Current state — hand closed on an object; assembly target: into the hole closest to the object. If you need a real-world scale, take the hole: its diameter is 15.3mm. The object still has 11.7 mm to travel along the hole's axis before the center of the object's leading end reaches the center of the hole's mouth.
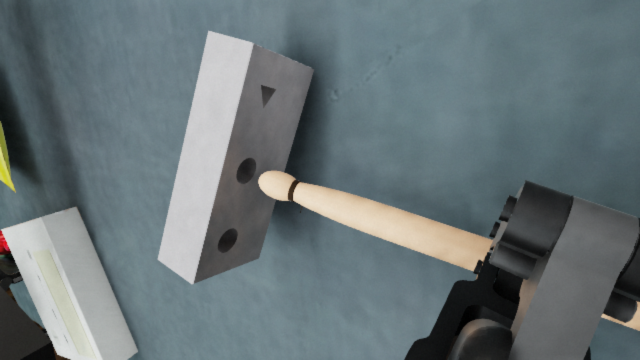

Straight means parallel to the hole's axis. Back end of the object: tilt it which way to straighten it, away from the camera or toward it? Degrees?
Toward the camera, 9°

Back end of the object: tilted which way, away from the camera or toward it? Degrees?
Away from the camera, 9°

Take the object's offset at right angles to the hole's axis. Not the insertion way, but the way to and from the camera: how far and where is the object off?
2.7 mm too close to the camera

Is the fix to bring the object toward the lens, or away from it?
Away from the lens, 2.7 mm.

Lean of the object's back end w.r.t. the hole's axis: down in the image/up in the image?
Up

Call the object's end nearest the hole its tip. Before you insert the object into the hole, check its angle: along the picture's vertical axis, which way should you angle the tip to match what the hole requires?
Up

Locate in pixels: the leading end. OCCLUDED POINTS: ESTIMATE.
(259, 178)

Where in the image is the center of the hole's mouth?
(246, 171)

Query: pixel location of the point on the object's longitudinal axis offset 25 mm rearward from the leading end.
(302, 193)

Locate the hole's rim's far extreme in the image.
(254, 174)

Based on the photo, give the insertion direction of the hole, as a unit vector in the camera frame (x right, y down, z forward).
[-0.83, -0.36, 0.43]

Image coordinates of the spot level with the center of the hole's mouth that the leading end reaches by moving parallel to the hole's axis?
(243, 170)
